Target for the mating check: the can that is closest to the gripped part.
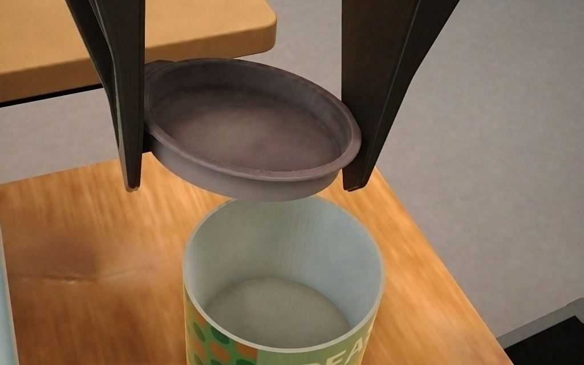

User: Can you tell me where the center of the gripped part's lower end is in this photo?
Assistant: (245, 140)
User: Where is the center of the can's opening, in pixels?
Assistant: (284, 263)
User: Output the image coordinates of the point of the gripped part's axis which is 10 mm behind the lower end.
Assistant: (251, 111)
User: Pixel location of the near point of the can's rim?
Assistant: (281, 349)
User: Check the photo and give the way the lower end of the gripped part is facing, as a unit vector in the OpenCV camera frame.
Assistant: [-0.22, 0.80, 0.56]
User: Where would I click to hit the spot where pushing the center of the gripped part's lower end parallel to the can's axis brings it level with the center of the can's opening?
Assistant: (242, 211)
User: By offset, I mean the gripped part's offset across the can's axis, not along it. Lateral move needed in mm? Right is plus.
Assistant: 15 mm
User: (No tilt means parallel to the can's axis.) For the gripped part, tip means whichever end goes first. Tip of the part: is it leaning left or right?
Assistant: Left.
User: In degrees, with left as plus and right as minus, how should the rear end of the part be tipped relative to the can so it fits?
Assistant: +8°
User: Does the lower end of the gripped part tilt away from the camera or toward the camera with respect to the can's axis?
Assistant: Toward
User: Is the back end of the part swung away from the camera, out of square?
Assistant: Yes
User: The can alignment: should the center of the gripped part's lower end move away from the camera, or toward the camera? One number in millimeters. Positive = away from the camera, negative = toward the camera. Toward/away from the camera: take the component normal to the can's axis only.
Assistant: -20
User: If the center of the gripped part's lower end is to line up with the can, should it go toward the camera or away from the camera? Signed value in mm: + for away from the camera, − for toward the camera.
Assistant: -20
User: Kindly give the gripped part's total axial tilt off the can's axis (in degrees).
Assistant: 13
